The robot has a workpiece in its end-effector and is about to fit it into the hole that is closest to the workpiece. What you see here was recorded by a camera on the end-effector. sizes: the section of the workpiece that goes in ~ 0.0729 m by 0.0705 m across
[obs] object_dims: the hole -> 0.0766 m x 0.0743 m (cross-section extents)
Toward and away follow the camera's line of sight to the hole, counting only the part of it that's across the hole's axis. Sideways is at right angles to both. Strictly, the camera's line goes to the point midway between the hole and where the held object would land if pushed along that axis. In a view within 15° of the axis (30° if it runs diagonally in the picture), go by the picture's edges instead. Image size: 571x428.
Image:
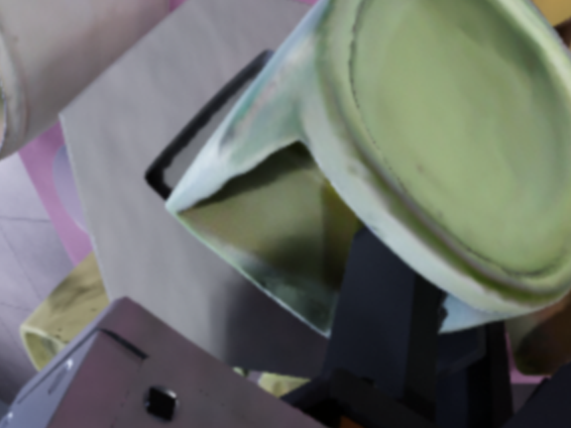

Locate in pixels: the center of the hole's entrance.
(278, 174)
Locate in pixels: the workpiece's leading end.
(297, 197)
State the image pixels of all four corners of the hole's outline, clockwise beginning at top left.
(136, 172), (269, 42), (405, 173), (290, 315)
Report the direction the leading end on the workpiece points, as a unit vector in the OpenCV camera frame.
[-0.58, 0.37, 0.72]
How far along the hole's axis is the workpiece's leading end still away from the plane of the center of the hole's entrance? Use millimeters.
Can't tell exactly at this size: roughly 20 to 44 mm. A closer look would settle it.
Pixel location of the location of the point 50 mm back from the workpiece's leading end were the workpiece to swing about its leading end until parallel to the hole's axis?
(352, 170)
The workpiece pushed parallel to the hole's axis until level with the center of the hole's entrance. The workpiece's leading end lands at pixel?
(275, 208)
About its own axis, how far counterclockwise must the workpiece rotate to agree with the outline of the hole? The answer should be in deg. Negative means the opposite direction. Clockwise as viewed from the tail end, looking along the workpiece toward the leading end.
-5
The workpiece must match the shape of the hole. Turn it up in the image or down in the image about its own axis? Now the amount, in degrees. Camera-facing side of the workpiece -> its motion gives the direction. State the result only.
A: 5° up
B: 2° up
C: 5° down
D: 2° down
A
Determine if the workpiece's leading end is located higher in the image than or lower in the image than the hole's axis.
lower
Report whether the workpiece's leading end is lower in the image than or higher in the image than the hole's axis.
lower
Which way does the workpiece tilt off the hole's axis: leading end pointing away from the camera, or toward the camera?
toward
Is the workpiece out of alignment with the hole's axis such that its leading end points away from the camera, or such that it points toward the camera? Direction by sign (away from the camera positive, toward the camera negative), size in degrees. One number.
-16
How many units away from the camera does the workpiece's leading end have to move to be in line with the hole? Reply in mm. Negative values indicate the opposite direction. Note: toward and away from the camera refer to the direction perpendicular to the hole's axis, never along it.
8.1
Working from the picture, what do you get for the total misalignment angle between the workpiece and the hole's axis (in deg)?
16°
